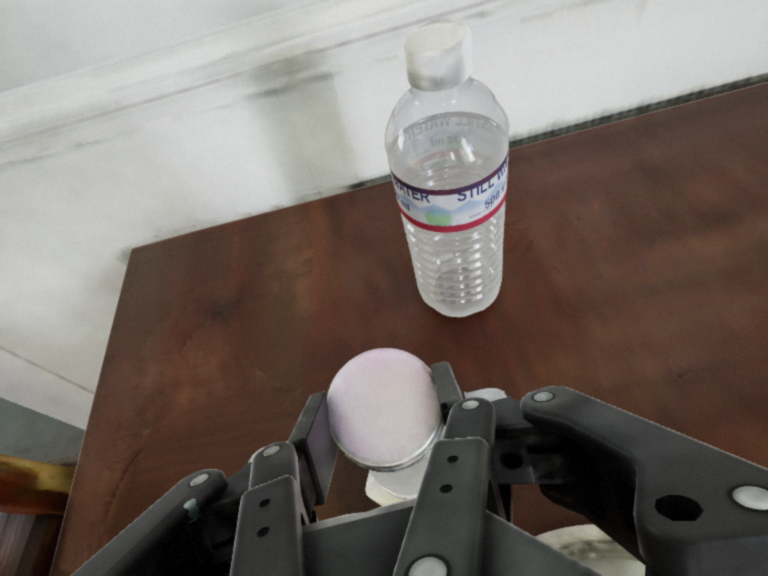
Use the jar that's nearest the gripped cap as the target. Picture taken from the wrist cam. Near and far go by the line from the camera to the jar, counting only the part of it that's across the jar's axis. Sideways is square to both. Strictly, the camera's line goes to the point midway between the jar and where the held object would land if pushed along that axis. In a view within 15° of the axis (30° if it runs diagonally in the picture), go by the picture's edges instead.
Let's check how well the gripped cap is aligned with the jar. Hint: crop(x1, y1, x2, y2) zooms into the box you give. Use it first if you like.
crop(220, 300, 480, 560)
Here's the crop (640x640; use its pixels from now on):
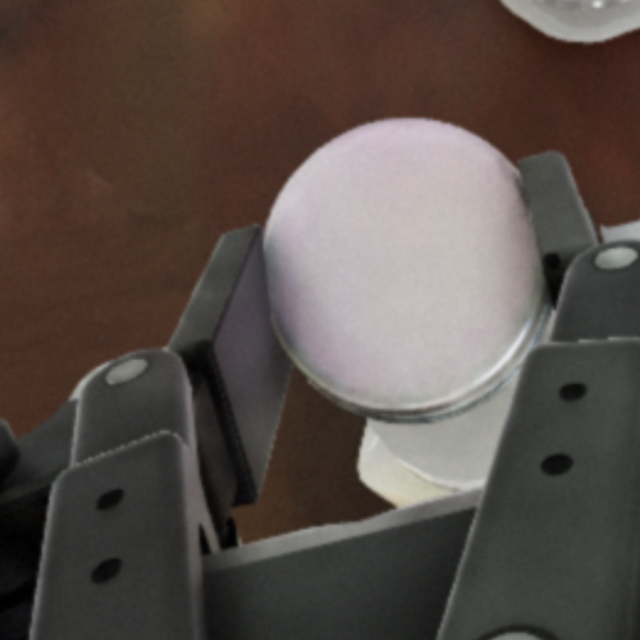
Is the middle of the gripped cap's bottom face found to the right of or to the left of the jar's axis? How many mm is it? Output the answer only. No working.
left, 0.4 mm
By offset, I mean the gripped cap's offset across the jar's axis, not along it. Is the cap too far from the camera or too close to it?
Too far from the camera, by 7.7 mm.
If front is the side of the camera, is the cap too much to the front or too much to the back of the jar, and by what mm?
Too much to the back, 7.7 mm.
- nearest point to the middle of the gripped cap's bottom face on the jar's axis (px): (437, 311)
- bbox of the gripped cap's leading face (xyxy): [271, 134, 556, 424]
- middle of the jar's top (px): (463, 357)
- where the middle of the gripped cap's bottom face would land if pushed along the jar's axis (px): (439, 319)
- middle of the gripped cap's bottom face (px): (411, 270)
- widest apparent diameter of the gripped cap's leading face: 293 px
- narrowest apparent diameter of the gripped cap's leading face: 282 px
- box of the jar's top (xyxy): [353, 247, 577, 482]
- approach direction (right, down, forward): [0.20, 0.56, 0.81]
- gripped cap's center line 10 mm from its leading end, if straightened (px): (398, 247)
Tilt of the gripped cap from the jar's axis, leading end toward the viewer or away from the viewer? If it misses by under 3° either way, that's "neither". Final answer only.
away
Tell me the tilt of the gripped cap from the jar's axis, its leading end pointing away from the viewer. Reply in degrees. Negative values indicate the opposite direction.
+7
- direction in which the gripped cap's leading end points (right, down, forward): [0.17, 0.46, 0.87]
